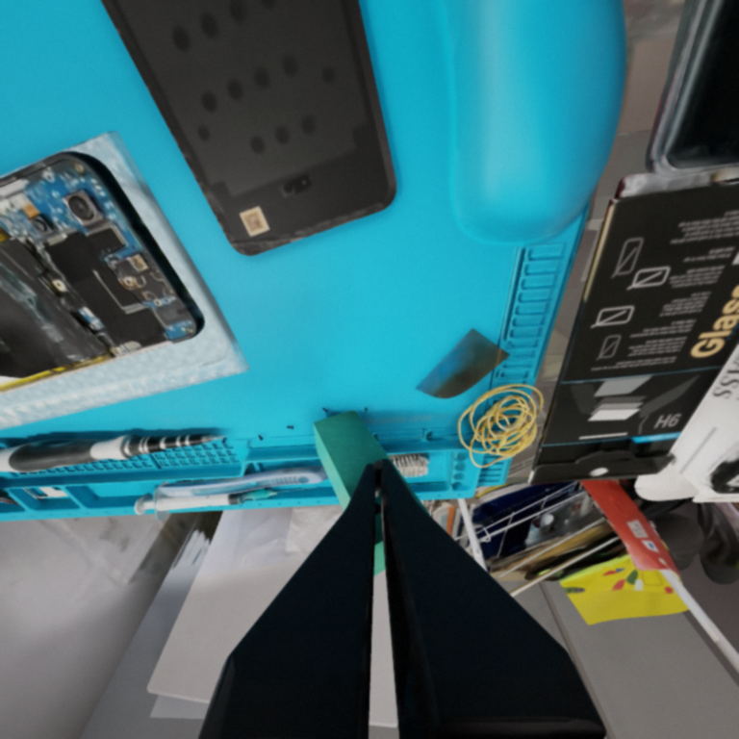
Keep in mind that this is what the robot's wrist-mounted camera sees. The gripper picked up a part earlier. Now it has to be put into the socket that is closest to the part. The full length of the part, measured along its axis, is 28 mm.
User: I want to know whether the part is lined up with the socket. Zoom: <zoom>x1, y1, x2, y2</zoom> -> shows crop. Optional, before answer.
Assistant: <zoom>310, 430, 420, 540</zoom>
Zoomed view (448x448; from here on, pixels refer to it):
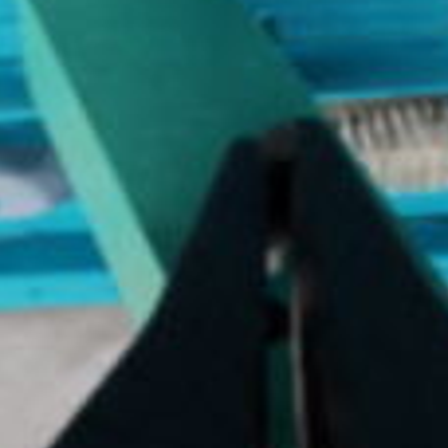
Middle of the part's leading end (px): (273, 270)
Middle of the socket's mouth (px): (269, 320)
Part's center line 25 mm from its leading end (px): (280, 154)
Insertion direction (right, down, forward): [0.00, 0.85, 0.53]
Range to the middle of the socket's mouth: 13.6 cm
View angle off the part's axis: 23°
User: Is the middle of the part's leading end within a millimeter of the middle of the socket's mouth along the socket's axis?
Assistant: No
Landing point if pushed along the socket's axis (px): (272, 298)
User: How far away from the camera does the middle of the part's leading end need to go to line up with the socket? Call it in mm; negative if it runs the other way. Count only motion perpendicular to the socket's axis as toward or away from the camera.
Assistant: -2.6
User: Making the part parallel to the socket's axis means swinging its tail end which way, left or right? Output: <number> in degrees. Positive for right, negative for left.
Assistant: -1
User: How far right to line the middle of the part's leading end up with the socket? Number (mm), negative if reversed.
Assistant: -0.2
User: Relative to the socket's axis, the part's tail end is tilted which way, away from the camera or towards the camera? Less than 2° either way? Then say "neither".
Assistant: Towards
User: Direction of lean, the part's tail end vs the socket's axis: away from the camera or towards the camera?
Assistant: Towards
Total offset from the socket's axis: 2.6 mm
